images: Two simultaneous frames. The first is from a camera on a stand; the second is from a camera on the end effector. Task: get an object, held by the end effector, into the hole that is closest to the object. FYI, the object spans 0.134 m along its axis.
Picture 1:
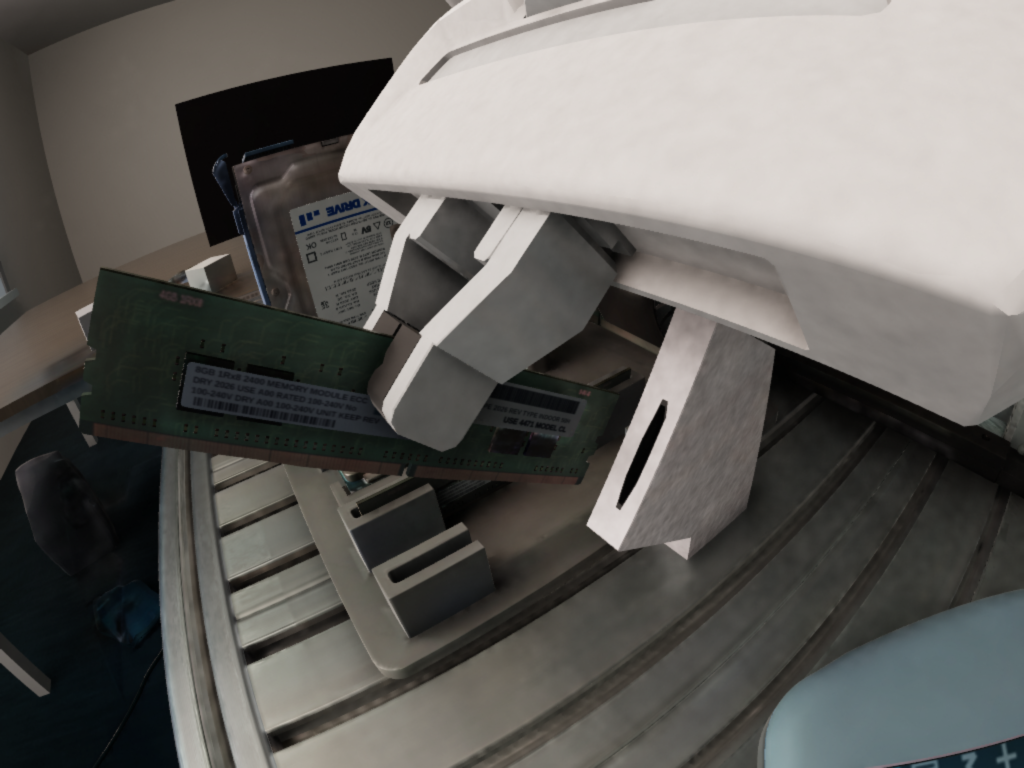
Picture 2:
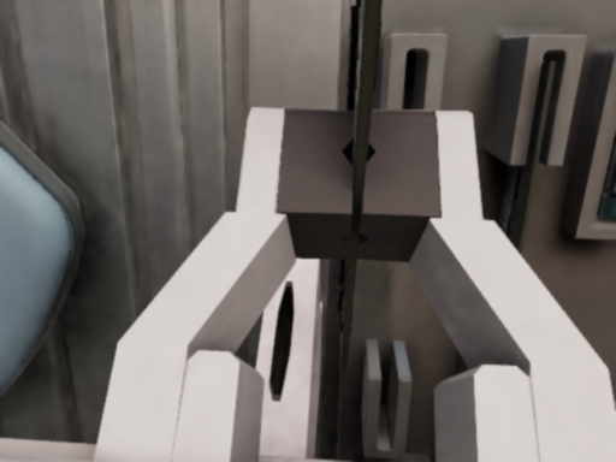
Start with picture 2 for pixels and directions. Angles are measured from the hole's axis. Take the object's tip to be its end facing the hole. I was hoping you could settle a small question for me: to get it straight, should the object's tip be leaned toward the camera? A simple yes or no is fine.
Yes
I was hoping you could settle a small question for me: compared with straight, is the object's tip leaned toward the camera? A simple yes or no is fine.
No
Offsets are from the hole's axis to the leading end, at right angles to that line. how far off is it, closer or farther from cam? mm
farther, 0.8 mm
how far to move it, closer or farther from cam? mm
closer, 0.8 mm
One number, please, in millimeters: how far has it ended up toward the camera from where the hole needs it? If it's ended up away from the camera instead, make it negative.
-0.8 mm
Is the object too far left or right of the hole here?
right
